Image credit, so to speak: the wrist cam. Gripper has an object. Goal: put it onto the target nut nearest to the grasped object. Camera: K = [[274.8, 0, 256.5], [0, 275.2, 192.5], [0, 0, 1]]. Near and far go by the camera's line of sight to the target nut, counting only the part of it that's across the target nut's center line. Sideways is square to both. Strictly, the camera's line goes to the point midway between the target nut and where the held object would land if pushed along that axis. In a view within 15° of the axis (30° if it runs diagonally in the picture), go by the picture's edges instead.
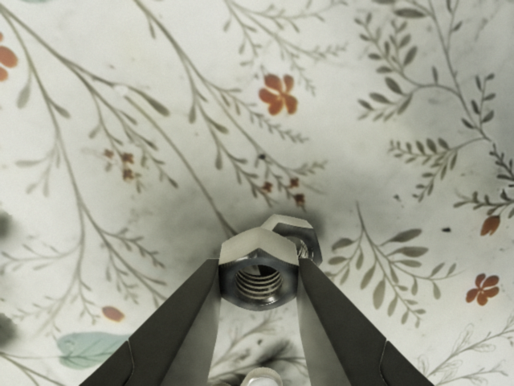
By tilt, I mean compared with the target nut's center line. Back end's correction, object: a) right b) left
a

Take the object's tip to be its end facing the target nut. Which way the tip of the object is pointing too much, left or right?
It points too much to the right.

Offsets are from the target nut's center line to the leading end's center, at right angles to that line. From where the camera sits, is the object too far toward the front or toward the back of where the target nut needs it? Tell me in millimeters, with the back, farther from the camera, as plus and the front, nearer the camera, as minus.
-7.0 mm

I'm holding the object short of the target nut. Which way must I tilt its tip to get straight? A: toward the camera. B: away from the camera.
B

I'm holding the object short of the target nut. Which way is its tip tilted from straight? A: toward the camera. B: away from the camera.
A

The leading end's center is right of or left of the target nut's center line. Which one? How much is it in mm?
9.5 mm left

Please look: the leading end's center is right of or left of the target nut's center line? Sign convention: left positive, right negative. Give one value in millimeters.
9.5

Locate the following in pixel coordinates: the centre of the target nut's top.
(289, 257)

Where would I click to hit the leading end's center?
(258, 256)

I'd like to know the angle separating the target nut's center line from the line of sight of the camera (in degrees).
29

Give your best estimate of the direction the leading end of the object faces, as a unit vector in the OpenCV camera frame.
[0.01, -0.49, 0.87]

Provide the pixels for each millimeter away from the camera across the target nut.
2.6

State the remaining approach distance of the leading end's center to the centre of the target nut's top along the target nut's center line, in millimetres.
4.2 mm

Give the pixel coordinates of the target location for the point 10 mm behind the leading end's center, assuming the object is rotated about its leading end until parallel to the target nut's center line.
(263, 272)

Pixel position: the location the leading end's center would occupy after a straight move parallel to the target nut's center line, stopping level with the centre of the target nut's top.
(256, 251)
